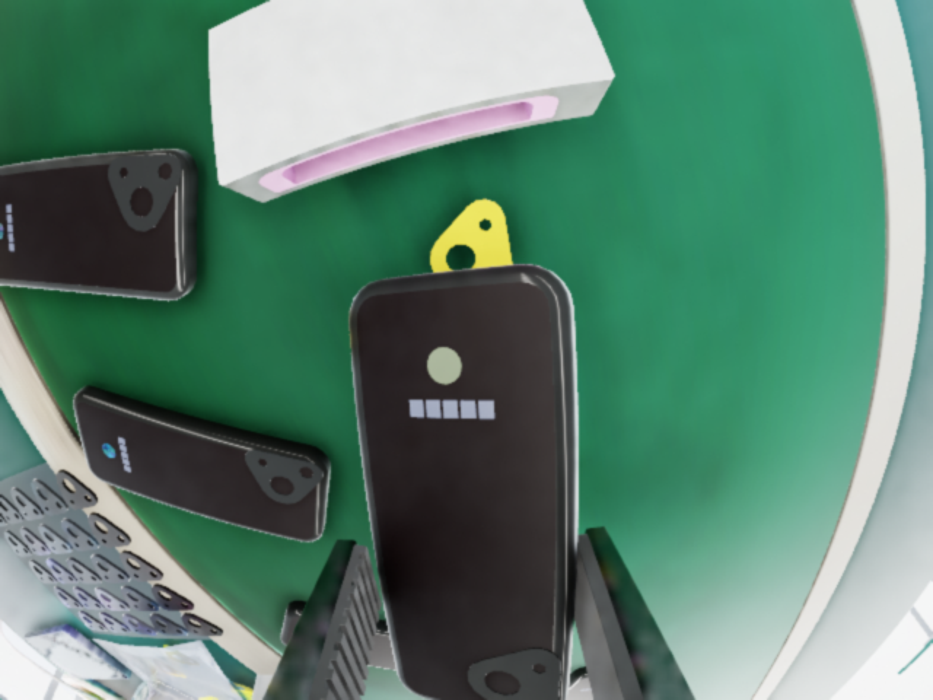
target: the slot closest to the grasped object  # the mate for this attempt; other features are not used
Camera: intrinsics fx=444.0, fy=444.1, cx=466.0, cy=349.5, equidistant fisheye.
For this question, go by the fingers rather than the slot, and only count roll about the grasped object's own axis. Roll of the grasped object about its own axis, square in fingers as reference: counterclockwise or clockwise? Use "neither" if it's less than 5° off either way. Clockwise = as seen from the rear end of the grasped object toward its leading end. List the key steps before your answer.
Across its leading end, its midline runs from (366, 281) to (547, 262)
Square in the fingers, that would run from (353, 279) to (547, 266)
So it's rolled about 20° counterclockwise
Answer: counterclockwise

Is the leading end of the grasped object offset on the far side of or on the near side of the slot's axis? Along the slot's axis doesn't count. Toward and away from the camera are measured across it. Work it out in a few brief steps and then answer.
Leading end at (449, 271), slot at (405, 139)
Gap along the axis ≈ 25.6 mm
Pushed straight in, it lands at (420, 154)
Its miss has a component of 18.6 px to the far side
Scale that way ≈ 1.84 px/mm
Offset = 18.6 / 1.84 = 10.1 mm
Answer: far side

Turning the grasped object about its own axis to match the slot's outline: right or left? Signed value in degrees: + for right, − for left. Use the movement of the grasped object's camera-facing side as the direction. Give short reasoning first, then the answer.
Across its leading end, its midline runs from (366, 281) to (547, 262)
Matched to the slot, that would run from (354, 279) to (548, 265)
So it's rolled about 17° left
Answer: +17

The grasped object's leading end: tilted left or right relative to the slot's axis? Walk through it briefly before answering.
Leading end at (449, 271)
50 mm back along its center line: (465, 509)
If it were straight, that would be at (506, 501)
The difference has a component of 41.0 px left
At about 4.64 px/mm, that's 41.0 / 4.64 = 8.8 mm
Its rear end leans asin(8.8 / 50) = 10° that way, so its leading end points right
Answer: right

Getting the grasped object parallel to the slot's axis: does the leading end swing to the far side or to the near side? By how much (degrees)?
near side, 1°

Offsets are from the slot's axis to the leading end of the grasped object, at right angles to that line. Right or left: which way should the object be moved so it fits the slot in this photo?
left

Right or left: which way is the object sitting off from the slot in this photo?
right

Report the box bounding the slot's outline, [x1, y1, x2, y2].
[275, 98, 535, 184]

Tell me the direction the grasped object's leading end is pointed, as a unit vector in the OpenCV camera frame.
[-0.06, -1.00, -0.07]

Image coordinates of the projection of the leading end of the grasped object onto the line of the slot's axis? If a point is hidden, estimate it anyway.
(436, 269)
